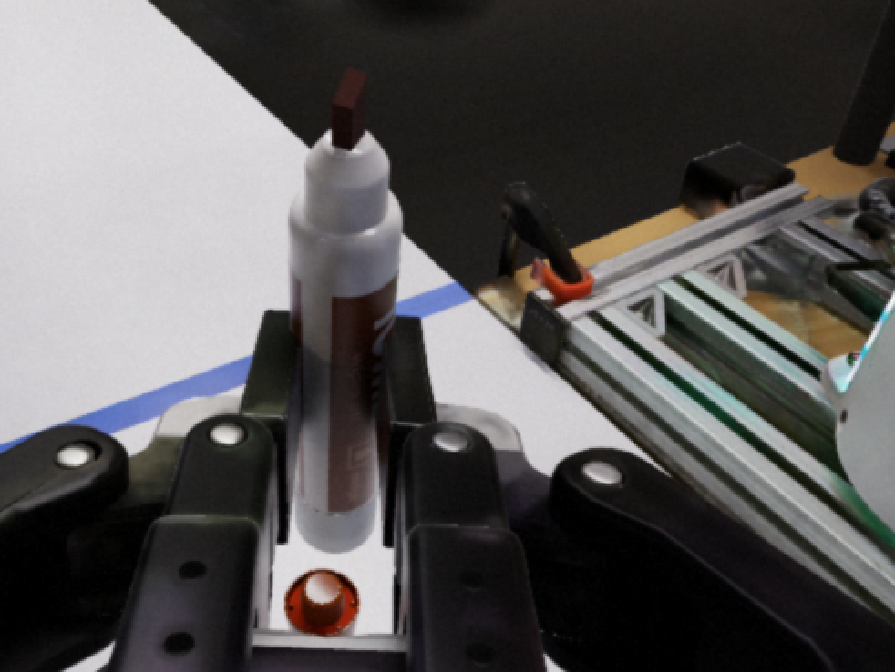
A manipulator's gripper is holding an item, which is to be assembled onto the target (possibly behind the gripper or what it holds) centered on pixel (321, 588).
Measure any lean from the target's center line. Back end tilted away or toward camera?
toward

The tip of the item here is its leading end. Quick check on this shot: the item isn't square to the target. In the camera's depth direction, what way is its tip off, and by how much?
Away from the camera, 8.6°

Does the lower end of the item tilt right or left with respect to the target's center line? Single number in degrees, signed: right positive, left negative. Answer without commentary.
-0.7

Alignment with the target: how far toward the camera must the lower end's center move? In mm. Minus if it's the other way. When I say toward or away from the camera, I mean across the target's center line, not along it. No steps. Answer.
-2.1

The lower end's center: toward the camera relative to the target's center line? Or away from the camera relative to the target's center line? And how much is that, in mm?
toward, 2.1 mm
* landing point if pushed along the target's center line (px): [334, 596]
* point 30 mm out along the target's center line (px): [321, 510]
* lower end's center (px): [335, 516]
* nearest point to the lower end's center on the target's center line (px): [321, 508]
